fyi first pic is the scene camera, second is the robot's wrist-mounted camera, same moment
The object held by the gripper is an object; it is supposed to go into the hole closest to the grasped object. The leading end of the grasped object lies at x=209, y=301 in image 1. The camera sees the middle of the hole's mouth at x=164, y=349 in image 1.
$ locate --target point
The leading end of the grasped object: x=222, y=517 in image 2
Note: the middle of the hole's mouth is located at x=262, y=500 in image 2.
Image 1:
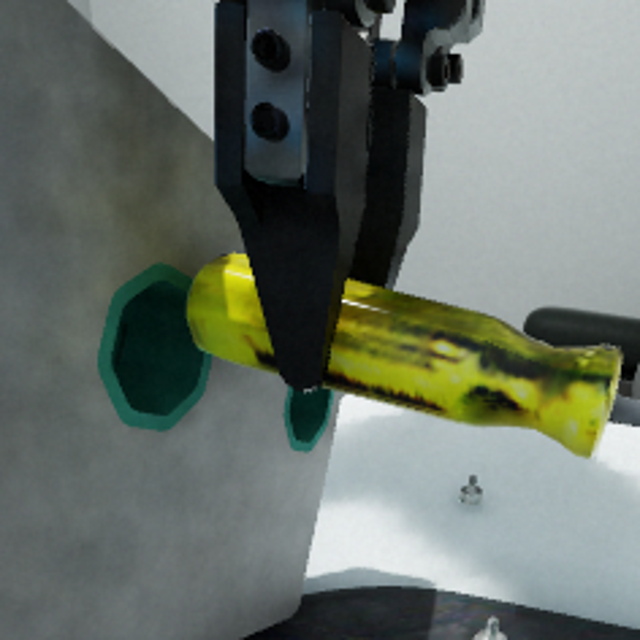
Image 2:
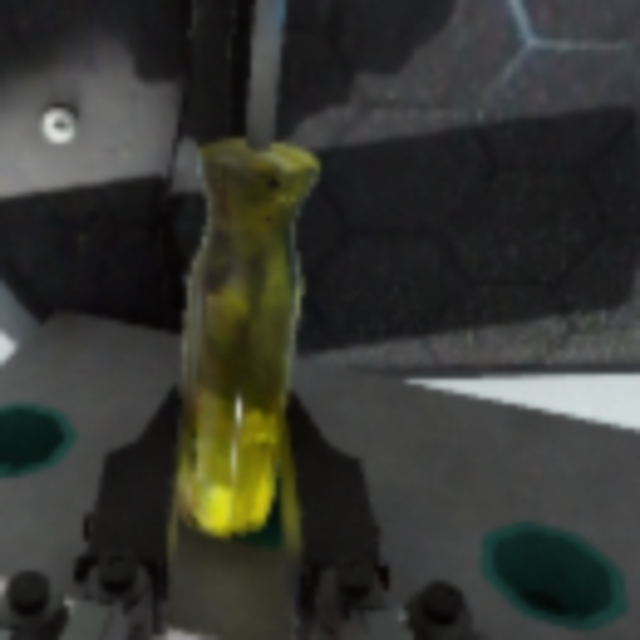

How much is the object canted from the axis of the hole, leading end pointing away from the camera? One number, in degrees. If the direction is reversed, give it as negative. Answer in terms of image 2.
-6
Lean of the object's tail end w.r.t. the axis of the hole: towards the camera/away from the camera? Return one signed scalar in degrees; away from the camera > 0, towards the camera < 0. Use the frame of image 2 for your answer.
6
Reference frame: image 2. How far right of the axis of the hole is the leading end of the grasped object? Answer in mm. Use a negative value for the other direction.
-9
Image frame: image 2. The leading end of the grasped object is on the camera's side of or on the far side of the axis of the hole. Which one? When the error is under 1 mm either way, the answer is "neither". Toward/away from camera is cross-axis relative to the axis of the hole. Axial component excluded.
camera's side
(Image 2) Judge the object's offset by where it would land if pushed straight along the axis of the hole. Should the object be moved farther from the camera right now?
Yes
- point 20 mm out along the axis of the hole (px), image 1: x=260, y=366
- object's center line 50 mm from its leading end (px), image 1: x=438, y=364
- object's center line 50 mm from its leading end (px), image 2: x=239, y=321
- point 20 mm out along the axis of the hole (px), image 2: x=268, y=435
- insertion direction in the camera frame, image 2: [-0.06, 0.85, 0.53]
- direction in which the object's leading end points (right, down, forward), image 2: [-0.07, 0.90, 0.43]
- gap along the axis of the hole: 3 mm
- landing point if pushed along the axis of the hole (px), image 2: x=222, y=526
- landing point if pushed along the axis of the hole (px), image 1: x=197, y=299
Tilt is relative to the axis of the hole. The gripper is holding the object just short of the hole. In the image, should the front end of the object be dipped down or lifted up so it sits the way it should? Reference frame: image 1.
down
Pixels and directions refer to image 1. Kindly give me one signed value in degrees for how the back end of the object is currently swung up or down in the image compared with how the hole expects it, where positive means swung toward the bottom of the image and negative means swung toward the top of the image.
+6°
